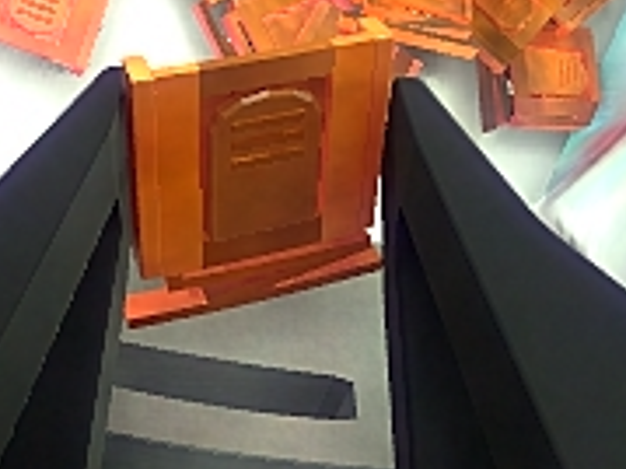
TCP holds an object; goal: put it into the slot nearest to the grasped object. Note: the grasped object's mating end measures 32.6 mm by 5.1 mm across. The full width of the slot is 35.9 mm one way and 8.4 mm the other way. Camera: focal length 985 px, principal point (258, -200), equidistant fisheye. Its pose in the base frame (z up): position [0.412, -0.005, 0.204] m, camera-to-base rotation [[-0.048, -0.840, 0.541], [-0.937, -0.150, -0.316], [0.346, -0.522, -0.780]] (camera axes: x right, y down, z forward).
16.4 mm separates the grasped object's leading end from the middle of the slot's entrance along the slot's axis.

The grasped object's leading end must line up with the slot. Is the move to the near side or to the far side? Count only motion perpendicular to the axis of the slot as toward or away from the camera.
near side
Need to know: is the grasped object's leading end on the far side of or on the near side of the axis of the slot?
far side
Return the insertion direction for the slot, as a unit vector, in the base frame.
[-0.61, 0.00, -0.79]
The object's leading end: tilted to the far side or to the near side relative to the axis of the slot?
far side
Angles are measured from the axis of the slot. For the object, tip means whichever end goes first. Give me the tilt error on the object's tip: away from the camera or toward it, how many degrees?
Away from the camera, 3°
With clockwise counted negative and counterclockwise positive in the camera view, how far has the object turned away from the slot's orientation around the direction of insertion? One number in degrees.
+20°
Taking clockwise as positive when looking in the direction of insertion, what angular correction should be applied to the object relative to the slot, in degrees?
20°
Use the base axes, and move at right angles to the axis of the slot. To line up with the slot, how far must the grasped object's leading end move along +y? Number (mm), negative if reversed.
0.5
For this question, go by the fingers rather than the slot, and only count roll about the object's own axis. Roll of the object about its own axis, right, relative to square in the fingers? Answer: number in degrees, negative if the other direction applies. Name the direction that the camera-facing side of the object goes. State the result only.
21
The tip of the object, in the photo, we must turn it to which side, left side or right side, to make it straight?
left
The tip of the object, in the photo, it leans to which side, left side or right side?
right
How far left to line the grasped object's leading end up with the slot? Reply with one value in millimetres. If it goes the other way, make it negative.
-0.6
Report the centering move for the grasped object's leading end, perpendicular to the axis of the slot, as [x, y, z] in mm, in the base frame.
[-1.8, 0.5, 1.4]
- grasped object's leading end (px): (254, 291)
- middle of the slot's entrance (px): (224, 383)
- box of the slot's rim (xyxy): [88, 339, 357, 420]
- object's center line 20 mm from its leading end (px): (258, 168)
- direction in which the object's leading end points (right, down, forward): [-0.02, 0.95, 0.30]
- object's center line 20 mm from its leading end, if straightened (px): (297, 171)
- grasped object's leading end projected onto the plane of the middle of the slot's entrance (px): (224, 370)
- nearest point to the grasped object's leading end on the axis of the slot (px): (254, 304)
